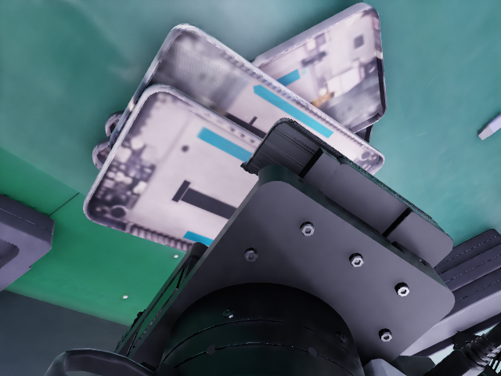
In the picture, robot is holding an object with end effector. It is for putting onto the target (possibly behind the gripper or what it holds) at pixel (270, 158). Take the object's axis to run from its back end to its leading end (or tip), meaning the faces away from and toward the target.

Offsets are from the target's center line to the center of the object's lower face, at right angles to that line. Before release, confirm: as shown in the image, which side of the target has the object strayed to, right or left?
Left
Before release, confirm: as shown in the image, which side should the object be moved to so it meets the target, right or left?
Right
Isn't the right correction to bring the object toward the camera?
Yes
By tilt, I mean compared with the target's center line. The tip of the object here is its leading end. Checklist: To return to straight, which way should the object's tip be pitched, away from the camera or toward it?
The tip should be pitched 10° toward the camera.
